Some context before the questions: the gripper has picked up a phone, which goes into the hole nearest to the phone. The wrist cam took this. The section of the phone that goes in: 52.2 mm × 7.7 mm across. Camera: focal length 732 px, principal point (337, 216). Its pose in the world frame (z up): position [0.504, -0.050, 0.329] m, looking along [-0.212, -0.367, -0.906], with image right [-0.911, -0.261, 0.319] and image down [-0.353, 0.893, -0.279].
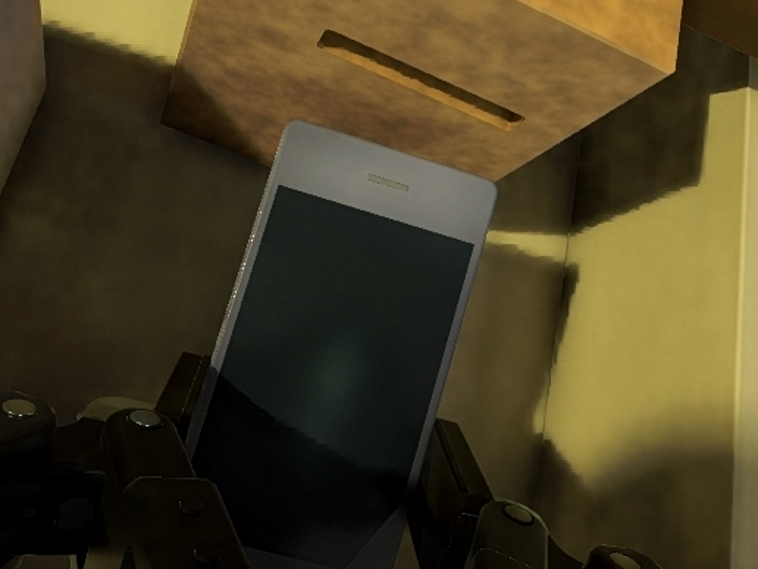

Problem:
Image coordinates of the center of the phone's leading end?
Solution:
(395, 150)
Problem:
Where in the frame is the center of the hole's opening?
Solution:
(422, 82)
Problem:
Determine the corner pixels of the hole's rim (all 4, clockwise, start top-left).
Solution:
(326, 27), (527, 118), (508, 131), (315, 46)
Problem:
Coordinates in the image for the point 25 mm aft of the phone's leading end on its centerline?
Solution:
(365, 252)
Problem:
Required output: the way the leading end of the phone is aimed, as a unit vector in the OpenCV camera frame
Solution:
[0.29, -0.95, 0.11]
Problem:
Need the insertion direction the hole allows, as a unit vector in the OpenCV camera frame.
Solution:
[0.26, -0.89, 0.37]
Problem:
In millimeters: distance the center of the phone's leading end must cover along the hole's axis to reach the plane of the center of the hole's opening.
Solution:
17 mm
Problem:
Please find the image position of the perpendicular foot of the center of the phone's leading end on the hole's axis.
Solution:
(406, 144)
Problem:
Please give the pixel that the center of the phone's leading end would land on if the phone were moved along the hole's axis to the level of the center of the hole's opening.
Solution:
(411, 89)
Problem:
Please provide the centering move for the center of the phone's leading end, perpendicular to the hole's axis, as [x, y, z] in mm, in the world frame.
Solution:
[-0.8, 0.0, 4.6]
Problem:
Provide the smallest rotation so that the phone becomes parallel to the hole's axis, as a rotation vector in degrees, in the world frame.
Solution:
[15, 0, -3]
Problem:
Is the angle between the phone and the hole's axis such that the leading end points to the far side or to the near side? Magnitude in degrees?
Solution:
Near side, 15°
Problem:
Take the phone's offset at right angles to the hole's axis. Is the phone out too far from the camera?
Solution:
Yes
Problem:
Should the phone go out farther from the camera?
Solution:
No
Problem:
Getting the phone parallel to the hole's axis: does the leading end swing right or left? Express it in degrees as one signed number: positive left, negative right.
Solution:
1
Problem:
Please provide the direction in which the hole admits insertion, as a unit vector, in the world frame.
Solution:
[0.00, -1.00, 0.00]
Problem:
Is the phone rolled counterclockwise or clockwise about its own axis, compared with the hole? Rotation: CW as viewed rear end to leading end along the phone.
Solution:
Counterclockwise
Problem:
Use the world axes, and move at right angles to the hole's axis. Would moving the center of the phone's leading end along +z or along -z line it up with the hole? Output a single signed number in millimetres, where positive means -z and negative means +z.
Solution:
-5
